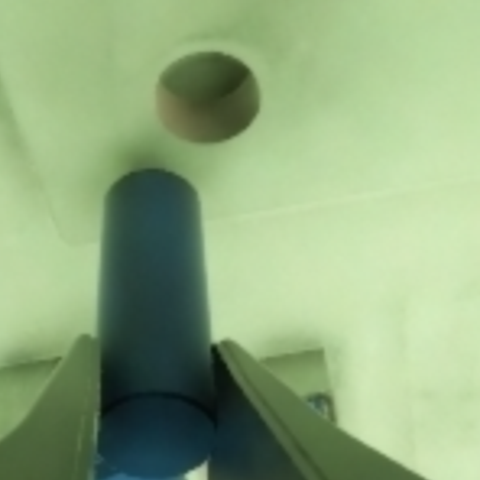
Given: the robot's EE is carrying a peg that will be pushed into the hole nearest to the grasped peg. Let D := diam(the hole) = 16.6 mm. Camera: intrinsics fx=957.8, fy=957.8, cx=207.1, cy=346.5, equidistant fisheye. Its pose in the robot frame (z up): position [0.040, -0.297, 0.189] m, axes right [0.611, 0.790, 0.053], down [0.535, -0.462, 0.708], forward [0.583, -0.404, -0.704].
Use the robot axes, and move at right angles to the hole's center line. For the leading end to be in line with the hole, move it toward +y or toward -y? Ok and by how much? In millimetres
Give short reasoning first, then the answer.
Move to the right ≈ 9.6 mm, along [0.59, 0.81, 0.00]
Move further from the camera ≈ -16.3 mm, along [0.81, -0.59, 0.00]
y: 9.6 × 0.81 + -16.3 × -0.59 = 17.4 mm
So: +y, 17.4 mm

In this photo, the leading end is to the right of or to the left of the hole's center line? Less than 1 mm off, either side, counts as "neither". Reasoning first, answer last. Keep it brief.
Leading end at (151,209), hole at (206,99)
Gap along the axis ≈ 6.2 mm
Pushed straight in, it lands at (151,186)
Its miss has a component of 59.7 px to the left
Scale that way ≈ 6.21 px/mm
Offset = 59.7 / 6.21 = 9.6 mm
So: Left

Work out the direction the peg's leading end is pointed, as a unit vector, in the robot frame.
[0.04, -0.03, -1.00]

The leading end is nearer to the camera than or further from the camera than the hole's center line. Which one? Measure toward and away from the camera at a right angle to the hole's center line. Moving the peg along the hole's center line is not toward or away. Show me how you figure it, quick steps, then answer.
Leading end at (151,209), hole at (206,99)
Gap along the axis ≈ 6.2 mm
Pushed straight in, it lands at (151,186)
Its miss has a component of 84.1 px further from the camera
Scale that way ≈ 5.17 px/mm
Offset = 84.1 / 5.17 = 16.3 mm
So: Further

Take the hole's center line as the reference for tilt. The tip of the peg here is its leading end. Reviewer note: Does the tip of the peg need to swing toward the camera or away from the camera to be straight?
The tip needs to swing 3° toward the camera.

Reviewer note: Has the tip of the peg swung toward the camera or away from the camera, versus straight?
The tip has swung 3° away from the camera.

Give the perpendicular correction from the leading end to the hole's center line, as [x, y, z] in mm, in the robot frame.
[-7.4, 17.4, 0.0]

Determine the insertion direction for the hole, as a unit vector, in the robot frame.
[0.00, 0.00, -1.00]
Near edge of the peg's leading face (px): (148,166)
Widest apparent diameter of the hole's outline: 107 px
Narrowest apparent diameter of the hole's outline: 91 px
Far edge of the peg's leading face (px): (155,248)
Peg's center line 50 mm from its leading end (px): (155,439)
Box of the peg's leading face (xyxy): [102, 167, 201, 248]
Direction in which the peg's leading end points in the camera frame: [-0.05, -0.67, 0.74]
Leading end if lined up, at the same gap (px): (208,120)
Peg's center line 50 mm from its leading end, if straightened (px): (156,453)
